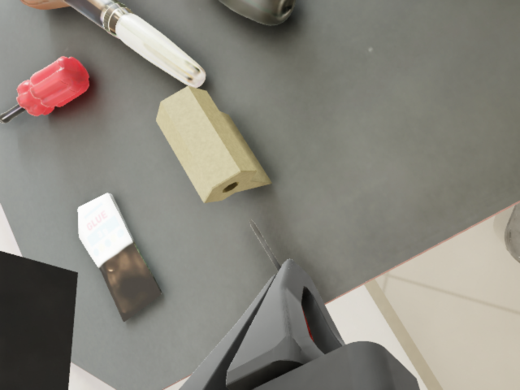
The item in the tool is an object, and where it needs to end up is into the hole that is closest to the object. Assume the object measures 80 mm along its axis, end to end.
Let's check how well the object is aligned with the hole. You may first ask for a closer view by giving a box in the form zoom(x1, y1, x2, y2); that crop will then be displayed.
zoom(190, 160, 330, 300)
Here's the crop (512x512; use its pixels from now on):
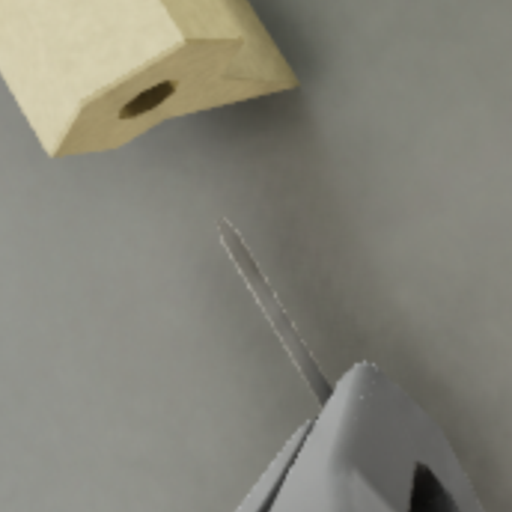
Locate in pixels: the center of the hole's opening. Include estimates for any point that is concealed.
(148, 99)
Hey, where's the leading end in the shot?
(218, 217)
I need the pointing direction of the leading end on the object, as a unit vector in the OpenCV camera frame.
[-0.51, -0.83, 0.23]
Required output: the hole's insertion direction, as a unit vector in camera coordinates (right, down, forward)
[-0.51, -0.83, 0.22]
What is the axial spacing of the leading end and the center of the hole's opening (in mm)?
14
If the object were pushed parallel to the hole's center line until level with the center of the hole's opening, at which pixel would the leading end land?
(157, 117)
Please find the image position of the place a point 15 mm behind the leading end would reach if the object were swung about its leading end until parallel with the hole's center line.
(283, 324)
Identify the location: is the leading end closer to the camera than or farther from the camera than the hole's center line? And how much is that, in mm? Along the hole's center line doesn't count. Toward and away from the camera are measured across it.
9 mm farther
